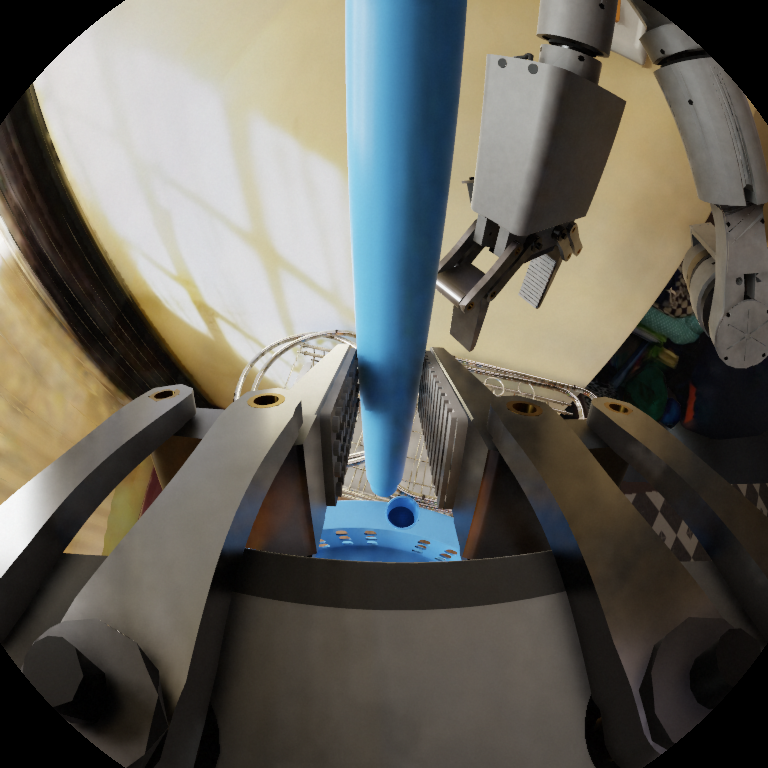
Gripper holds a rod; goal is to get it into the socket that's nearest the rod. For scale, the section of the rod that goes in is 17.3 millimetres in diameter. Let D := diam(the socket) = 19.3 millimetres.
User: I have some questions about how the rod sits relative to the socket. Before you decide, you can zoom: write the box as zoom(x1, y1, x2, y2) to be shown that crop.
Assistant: zoom(320, 390, 460, 530)
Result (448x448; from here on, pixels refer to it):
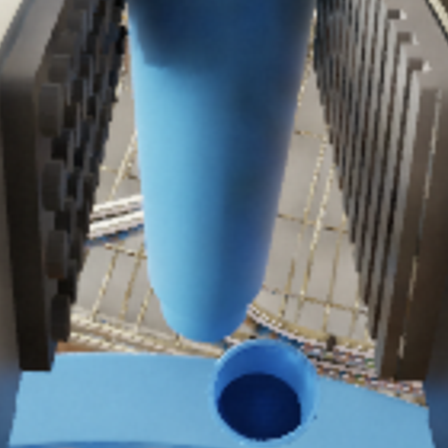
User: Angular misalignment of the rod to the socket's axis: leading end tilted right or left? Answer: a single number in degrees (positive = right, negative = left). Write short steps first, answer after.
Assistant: Leading end at (204, 302)
50 mm back along its center line: (211, 188)
If it were straight, that would be at (203, 214)
The difference has a component of 7.5 px right
At about 6.59 px/mm, that's 7.5 / 6.59 = 1.1 mm
Its back end leans asin(1.1 / 50) = 1° that way, so its leading end points left
Answer: -1
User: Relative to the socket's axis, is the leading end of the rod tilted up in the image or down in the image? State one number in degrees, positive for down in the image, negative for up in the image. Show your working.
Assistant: Leading end at (204, 302)
50 mm back along its center line: (211, 188)
If it were straight, that would be at (203, 214)
The difference has a component of 26.6 px up in the image
At about 6.1 px/mm, that's 26.6 / 6.1 = 4.4 mm
Its back end leans asin(4.4 / 50) = 5° that way, so its leading end points down in the image
Answer: 5
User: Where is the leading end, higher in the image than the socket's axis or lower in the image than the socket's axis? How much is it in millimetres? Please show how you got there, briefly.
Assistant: Leading end at (204, 302), socket at (264, 393)
Gap along the axis ≈ 7.3 mm
Pushed straight in, it lands at (205, 311)
Its miss has a component of 81.7 px up in the image
Scale that way ≈ 4.79 px/mm
Offset = 81.7 / 4.79 = 17.1 mm
Answer: higher, 17.1 mm
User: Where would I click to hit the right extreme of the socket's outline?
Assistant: (313, 391)
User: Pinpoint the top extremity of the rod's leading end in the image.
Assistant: (204, 262)
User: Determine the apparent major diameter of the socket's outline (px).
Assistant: 99 px
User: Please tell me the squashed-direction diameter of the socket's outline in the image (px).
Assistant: 94 px
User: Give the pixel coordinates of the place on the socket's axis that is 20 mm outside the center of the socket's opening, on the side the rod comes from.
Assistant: (270, 373)
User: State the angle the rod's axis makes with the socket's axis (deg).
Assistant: 5°
